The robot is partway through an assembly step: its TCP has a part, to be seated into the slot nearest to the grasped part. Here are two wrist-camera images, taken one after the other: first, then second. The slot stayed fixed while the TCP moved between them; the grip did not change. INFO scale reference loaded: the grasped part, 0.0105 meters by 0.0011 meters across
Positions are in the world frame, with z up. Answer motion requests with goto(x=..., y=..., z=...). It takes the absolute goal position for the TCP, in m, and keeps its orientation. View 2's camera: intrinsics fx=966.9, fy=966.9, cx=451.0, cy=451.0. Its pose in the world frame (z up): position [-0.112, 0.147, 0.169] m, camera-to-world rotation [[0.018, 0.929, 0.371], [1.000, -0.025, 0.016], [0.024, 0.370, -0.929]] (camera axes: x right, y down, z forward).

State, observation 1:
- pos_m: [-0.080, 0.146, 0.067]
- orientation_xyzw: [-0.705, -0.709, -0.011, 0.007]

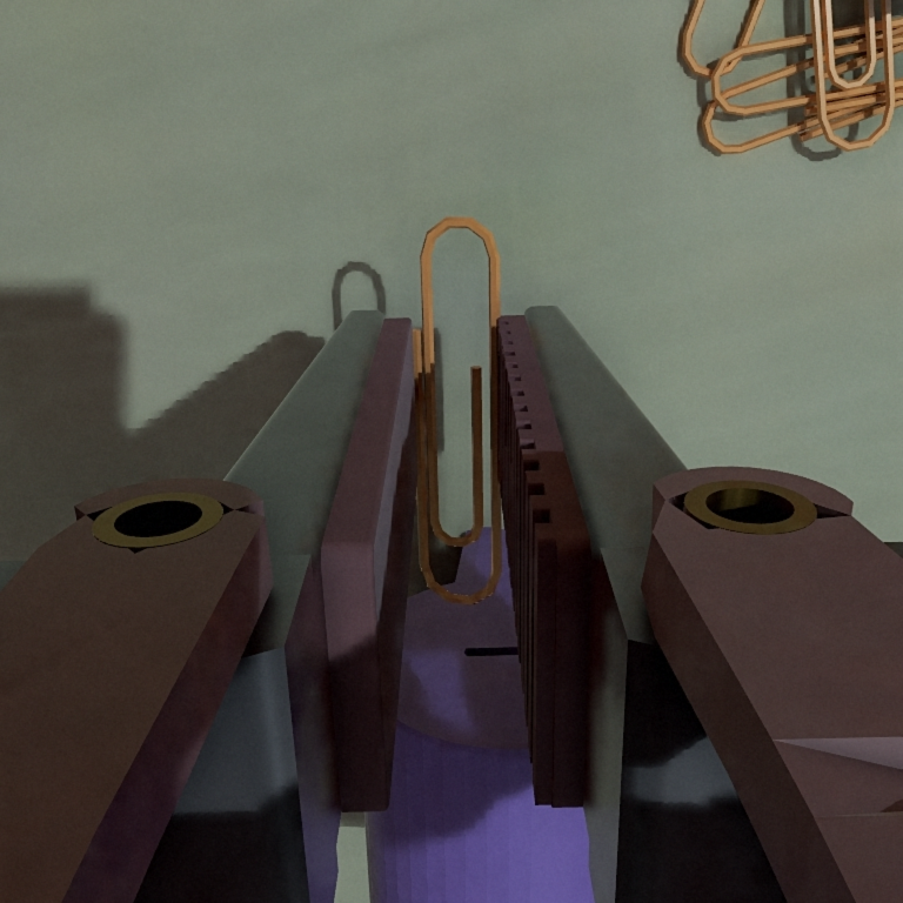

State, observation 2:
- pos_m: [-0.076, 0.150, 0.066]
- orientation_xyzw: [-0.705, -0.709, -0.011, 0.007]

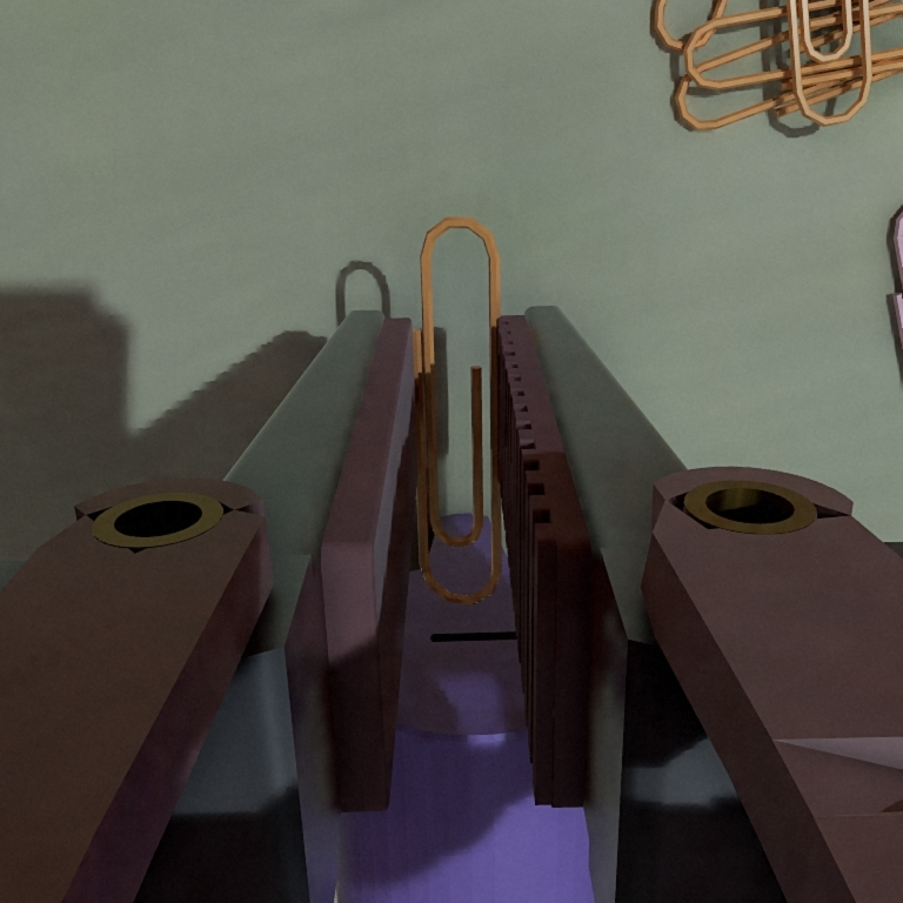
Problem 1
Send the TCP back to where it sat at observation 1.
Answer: goto(x=-0.080, y=0.146, z=0.067)
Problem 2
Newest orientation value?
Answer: [-0.705, -0.709, -0.011, 0.007]
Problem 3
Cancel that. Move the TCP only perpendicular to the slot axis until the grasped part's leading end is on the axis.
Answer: goto(x=-0.076, y=0.152, z=0.066)
